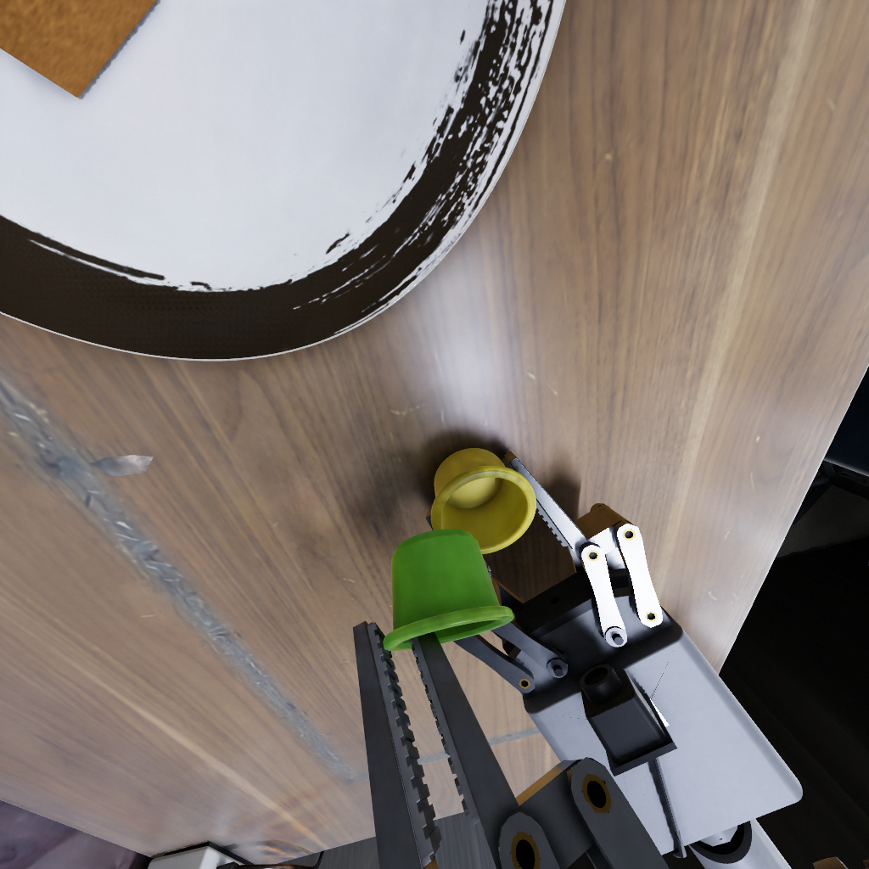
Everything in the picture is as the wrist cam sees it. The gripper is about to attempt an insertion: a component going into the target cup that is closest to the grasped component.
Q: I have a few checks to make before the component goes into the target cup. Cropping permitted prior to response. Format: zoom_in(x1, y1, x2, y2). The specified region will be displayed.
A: zoom_in(290, 430, 610, 750)
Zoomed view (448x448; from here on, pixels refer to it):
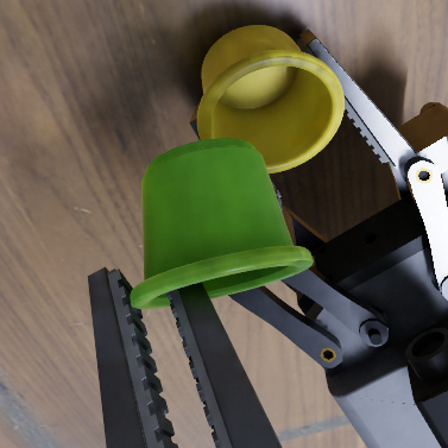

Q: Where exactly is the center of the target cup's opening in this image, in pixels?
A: [273, 119]

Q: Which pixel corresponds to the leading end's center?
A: [201, 162]

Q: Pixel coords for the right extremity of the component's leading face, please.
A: [254, 148]

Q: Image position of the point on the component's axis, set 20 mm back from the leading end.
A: [213, 229]

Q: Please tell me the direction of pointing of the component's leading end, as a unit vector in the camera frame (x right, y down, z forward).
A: [-0.18, -0.74, 0.65]

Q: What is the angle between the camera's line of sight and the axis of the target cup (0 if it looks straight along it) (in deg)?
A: 44

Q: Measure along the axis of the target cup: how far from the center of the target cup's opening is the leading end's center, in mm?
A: 13.1 mm

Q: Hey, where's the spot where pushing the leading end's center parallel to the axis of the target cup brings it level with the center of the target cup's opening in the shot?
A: [196, 134]

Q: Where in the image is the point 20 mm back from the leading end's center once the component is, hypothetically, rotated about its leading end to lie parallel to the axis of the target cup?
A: [210, 216]

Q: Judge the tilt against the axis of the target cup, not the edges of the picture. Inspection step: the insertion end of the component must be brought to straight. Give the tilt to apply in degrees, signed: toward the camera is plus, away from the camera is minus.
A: -24°

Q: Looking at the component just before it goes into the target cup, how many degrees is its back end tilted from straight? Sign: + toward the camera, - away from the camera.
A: -24°

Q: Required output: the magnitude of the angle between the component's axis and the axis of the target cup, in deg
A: 24
